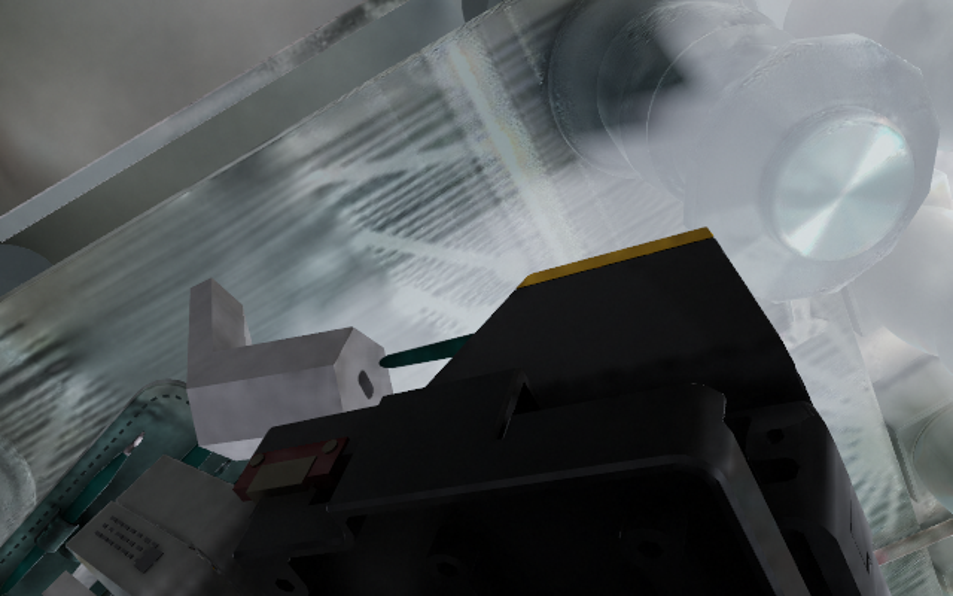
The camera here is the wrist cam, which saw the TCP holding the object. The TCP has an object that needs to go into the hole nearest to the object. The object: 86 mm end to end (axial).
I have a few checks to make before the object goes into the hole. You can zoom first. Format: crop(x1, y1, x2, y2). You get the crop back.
crop(330, 320, 510, 500)
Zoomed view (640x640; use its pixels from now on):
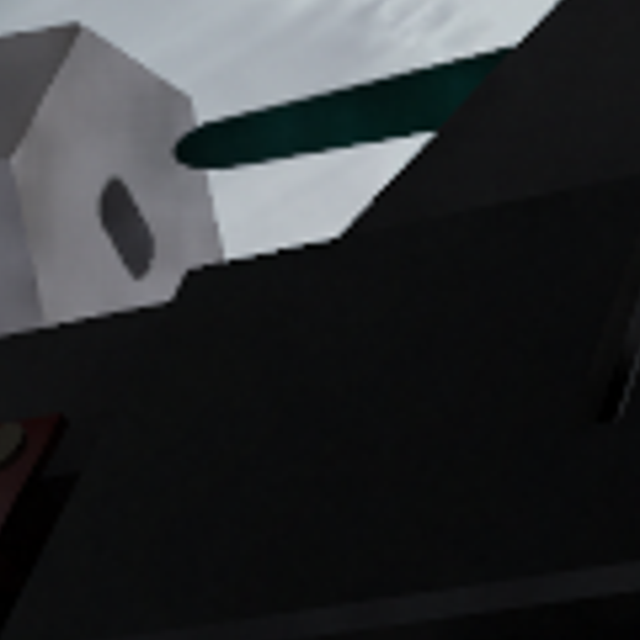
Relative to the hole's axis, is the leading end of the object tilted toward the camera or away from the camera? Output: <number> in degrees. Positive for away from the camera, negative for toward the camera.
9
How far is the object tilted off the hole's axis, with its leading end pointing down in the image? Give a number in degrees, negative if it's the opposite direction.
2
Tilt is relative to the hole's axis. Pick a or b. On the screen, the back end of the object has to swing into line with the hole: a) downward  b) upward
a
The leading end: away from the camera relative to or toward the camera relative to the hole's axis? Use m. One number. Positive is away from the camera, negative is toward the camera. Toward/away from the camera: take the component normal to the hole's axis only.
0.0069
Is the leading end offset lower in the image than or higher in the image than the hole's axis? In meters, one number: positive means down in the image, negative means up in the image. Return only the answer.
-0.0044
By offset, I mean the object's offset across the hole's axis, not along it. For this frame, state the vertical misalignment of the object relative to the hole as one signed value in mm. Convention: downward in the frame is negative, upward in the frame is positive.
+4.4 mm
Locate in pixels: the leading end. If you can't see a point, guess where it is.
(181, 153)
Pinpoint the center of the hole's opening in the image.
(127, 228)
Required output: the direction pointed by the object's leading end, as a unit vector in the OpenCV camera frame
[-0.82, 0.21, 0.53]
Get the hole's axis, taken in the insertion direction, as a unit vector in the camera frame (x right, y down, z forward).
[-0.90, 0.17, 0.40]
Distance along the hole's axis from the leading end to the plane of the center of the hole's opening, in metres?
0.0010 m
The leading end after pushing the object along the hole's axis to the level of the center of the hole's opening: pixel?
(169, 155)
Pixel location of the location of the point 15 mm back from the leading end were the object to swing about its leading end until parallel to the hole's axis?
(377, 121)
